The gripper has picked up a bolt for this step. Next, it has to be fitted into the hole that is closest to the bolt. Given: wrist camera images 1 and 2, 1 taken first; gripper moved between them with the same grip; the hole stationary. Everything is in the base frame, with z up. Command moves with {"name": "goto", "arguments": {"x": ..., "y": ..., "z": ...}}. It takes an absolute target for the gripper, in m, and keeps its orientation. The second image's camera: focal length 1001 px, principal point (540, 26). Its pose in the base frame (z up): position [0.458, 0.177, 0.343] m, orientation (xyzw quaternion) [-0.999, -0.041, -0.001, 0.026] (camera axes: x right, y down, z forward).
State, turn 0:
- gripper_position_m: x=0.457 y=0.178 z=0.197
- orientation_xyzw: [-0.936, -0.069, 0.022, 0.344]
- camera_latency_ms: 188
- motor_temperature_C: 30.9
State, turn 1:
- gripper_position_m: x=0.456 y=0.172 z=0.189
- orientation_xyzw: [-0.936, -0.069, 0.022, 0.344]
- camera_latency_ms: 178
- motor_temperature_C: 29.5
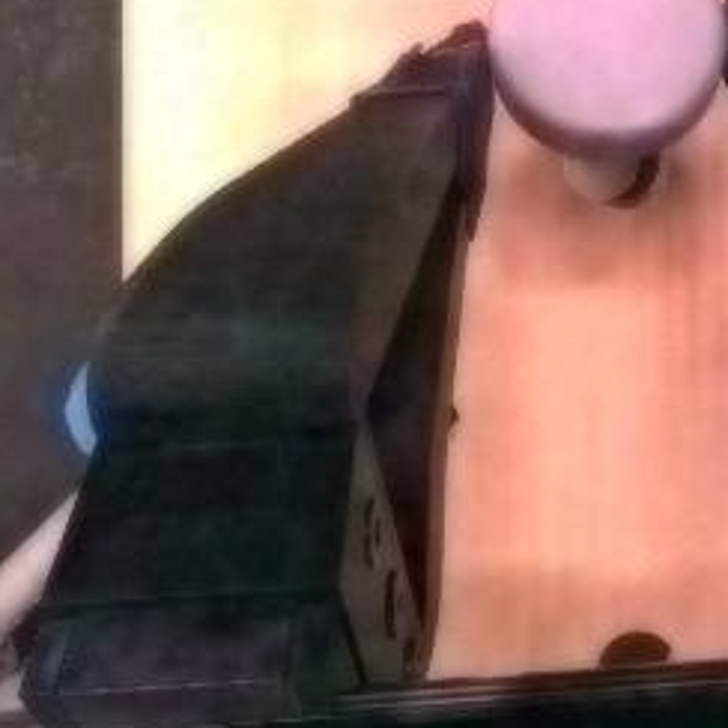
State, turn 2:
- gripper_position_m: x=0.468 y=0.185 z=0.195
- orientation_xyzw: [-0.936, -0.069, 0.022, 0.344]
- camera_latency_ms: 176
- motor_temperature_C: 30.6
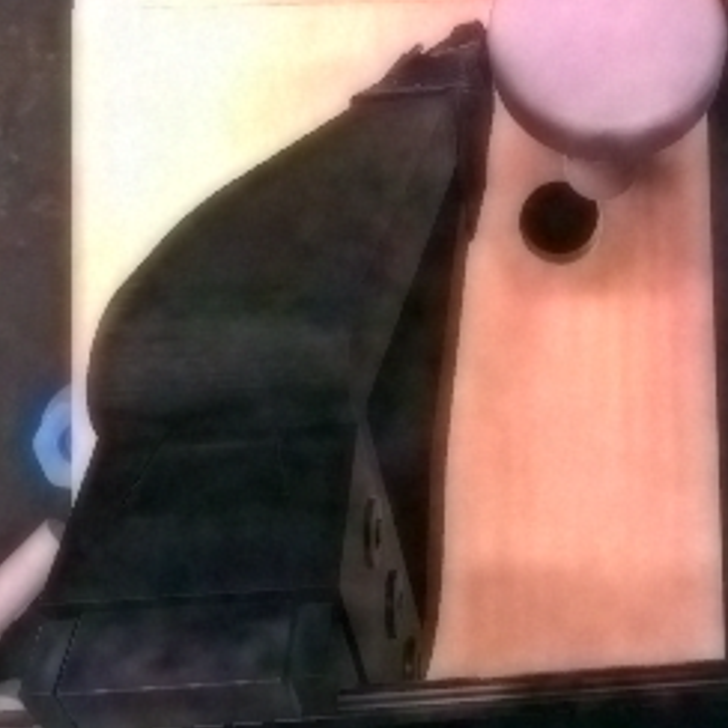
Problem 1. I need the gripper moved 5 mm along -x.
{"name": "goto", "arguments": {"x": 0.463, "y": 0.185, "z": 0.195}}

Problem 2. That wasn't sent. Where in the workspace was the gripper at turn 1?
x=0.456 y=0.172 z=0.189

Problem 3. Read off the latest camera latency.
176 ms
